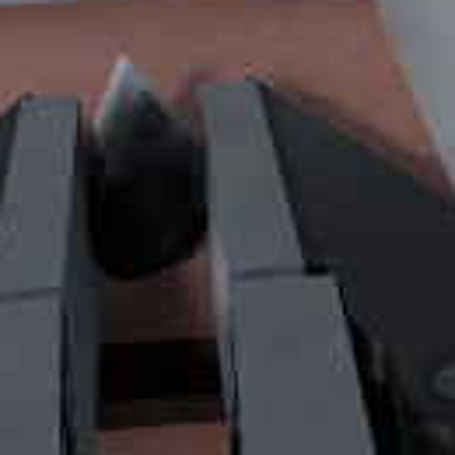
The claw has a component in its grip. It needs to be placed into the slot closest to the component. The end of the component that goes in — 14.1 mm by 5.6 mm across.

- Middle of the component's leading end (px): (146, 258)
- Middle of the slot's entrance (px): (151, 369)
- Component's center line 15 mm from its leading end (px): (141, 146)
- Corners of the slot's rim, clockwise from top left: (72, 346), (229, 335), (235, 393), (69, 405)
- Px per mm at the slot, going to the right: 9.6
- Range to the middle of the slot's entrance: 14.2 cm
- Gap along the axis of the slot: 7 mm
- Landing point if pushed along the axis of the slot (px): (150, 308)
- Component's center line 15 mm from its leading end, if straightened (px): (138, 139)
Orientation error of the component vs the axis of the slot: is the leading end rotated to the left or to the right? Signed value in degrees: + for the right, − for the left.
-1
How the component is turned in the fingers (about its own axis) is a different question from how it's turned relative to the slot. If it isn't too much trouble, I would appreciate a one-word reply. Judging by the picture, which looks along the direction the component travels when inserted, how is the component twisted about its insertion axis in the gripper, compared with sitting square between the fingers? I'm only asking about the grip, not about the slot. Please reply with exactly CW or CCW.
CCW
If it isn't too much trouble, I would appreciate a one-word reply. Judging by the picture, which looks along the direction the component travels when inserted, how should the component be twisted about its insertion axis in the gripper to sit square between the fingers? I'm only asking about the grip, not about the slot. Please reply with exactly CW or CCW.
CW
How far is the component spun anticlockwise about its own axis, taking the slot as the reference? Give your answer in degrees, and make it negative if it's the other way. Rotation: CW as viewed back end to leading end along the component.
18
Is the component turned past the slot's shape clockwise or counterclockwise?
counterclockwise
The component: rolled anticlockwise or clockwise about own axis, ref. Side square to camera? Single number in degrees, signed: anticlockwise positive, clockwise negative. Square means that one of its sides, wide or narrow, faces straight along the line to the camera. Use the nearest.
17
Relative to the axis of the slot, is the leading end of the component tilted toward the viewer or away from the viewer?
Away
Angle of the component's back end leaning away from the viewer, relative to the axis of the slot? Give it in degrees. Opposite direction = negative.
-5
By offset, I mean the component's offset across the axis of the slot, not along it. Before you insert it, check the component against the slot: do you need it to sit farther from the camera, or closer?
Closer
